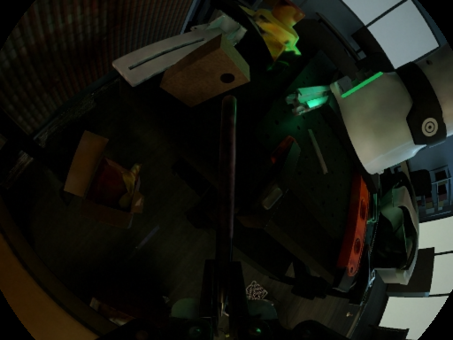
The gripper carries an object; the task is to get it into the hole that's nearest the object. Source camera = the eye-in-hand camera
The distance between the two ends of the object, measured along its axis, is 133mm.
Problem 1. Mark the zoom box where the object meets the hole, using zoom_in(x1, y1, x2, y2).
zoom_in(180, 40, 280, 140)
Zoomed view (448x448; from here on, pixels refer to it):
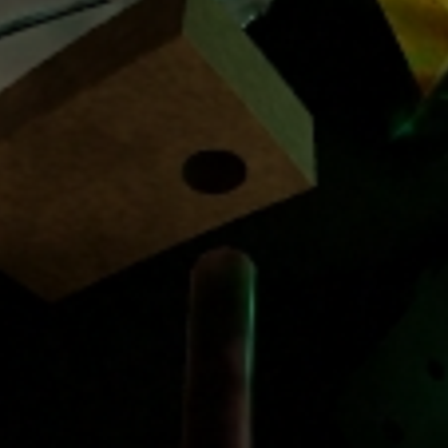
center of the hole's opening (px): (214, 172)
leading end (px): (224, 261)
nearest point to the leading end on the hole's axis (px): (208, 274)
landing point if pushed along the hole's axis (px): (229, 158)
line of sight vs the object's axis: 55.4°

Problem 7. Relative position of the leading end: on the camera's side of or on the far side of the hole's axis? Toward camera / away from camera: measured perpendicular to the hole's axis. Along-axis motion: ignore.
camera's side

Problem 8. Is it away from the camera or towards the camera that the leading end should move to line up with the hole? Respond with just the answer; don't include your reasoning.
away
